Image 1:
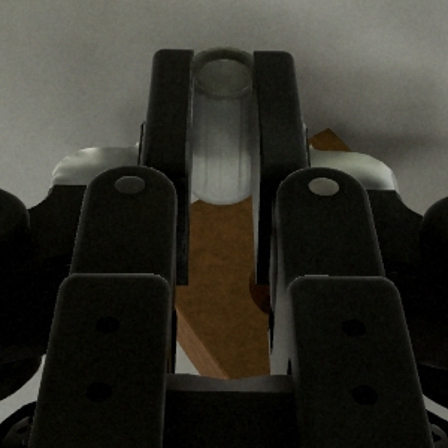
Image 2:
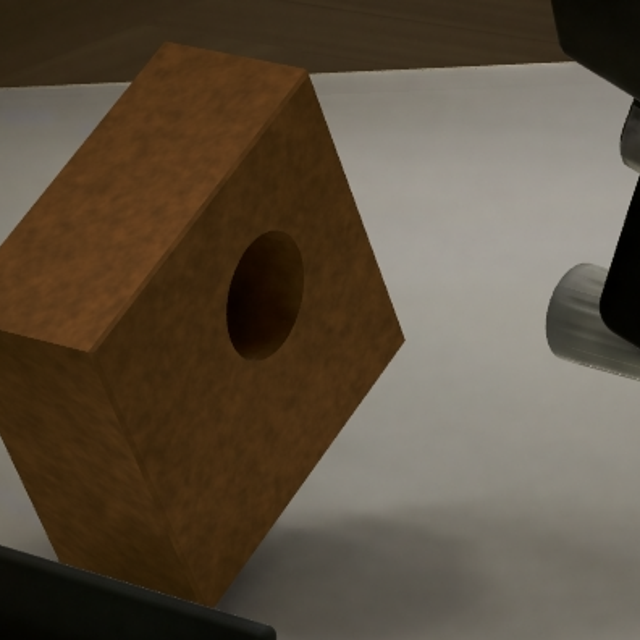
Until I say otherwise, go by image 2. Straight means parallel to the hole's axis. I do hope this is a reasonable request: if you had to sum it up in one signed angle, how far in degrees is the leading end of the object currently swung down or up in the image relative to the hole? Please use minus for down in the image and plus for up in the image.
+3°
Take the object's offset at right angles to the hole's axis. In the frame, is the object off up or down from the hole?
up
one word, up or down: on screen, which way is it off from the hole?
up
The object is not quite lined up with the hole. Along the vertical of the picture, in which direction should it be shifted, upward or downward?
Downward
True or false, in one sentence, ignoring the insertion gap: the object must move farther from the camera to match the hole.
False, it must not move farther from the camera.
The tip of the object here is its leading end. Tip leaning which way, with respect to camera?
Away from the camera.
